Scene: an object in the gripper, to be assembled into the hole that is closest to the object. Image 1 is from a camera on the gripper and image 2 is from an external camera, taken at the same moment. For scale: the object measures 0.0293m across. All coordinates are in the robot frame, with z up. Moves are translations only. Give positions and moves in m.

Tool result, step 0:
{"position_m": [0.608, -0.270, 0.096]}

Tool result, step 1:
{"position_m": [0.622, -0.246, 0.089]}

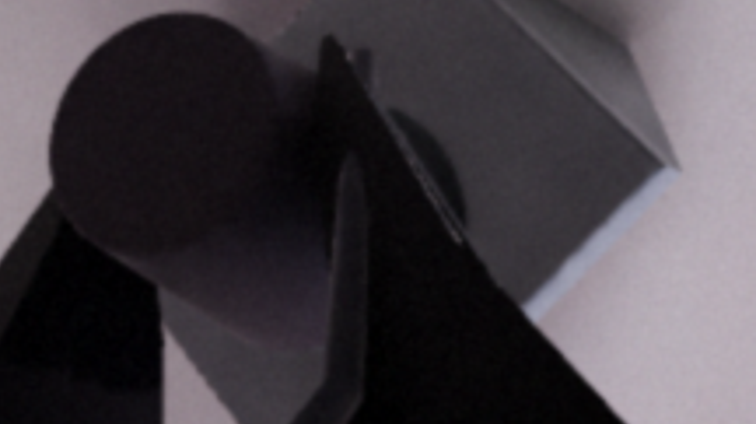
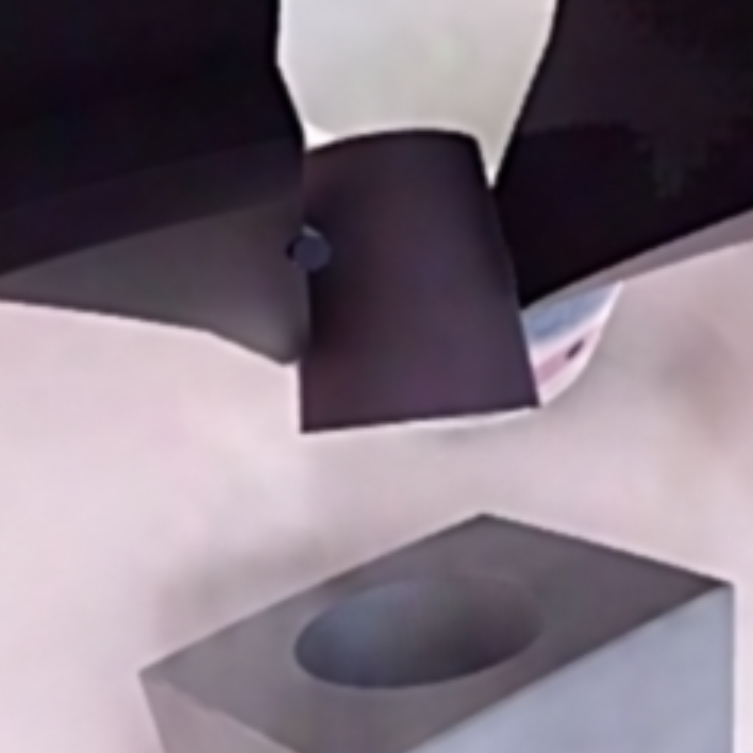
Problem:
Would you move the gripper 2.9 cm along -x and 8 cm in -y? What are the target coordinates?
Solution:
[0.593, -0.326, 0.089]

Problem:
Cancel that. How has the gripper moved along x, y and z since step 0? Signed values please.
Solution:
[0.014, 0.024, -0.007]
